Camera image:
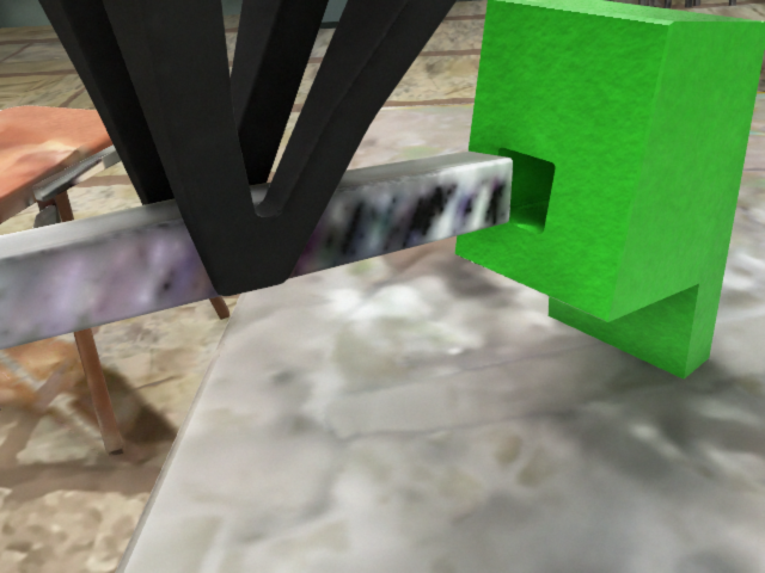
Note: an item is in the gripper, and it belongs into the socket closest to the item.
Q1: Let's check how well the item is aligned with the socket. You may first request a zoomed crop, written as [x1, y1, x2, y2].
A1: [350, 20, 640, 310]
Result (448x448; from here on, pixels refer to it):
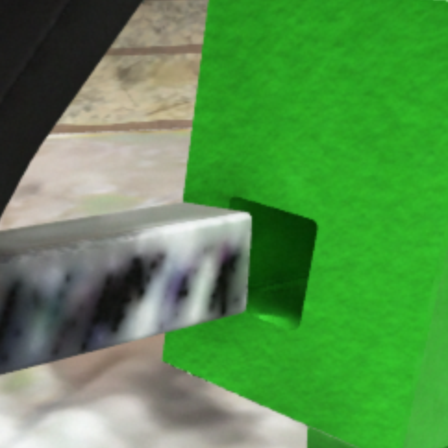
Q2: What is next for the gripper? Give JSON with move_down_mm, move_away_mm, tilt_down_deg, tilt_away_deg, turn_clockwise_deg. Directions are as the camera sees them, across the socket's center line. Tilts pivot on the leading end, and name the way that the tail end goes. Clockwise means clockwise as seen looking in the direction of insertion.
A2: {"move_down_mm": 2.6, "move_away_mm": -5.2, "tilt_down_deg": -1, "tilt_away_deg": 0, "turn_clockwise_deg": 7}
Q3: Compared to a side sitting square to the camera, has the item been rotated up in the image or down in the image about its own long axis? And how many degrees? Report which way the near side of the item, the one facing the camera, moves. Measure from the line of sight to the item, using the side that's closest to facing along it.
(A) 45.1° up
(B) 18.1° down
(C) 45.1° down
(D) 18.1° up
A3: B
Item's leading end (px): [215, 255]
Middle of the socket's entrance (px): [264, 263]
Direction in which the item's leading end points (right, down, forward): [0.74, -0.22, 0.63]
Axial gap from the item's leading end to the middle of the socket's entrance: 4.7 mm
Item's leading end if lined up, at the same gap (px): [244, 267]
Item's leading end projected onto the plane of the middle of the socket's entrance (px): [235, 251]
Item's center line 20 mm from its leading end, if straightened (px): [122, 273]
